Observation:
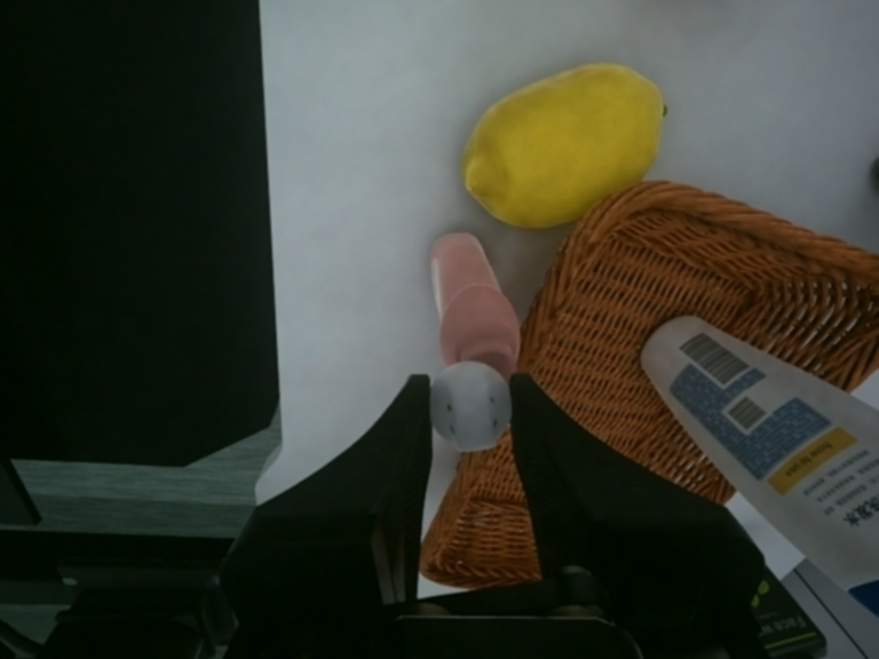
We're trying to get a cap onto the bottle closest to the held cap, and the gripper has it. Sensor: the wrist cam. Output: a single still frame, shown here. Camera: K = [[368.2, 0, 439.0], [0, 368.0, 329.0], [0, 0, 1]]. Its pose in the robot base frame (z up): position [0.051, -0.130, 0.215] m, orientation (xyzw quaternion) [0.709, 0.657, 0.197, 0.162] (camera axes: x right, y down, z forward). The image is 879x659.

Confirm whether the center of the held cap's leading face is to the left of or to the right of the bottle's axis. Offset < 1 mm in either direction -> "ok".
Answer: left
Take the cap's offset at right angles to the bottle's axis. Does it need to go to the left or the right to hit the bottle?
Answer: right
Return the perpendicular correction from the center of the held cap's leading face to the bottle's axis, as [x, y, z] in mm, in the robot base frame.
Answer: [-6.1, 8.9, 0.0]
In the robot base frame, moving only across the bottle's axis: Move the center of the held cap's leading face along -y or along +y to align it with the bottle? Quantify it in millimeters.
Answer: +y, 9 mm
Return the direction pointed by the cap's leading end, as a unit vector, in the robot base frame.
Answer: [0.41, 0.05, -0.91]
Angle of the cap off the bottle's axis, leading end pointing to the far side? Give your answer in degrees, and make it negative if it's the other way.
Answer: 24
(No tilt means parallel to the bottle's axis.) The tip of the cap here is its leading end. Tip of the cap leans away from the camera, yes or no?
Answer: Yes
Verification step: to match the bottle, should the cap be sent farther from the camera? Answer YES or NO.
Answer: NO
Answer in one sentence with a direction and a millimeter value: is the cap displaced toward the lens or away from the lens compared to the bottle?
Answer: It is displaced 4 mm away from the lens.
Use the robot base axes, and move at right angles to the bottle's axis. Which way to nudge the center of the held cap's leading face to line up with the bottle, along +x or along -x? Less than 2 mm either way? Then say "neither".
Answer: -x
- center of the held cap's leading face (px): (469, 401)
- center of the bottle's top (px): (490, 370)
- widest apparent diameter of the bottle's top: 54 px
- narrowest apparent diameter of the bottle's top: 43 px
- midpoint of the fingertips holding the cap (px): (469, 396)
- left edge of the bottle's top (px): (464, 376)
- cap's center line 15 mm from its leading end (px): (472, 415)
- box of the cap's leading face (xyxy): [427, 360, 510, 441]
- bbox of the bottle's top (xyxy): [463, 347, 516, 391]
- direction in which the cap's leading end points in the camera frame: [0.01, -0.09, 1.00]
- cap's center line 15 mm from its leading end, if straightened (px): (475, 433)
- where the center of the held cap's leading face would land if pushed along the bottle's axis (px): (465, 386)
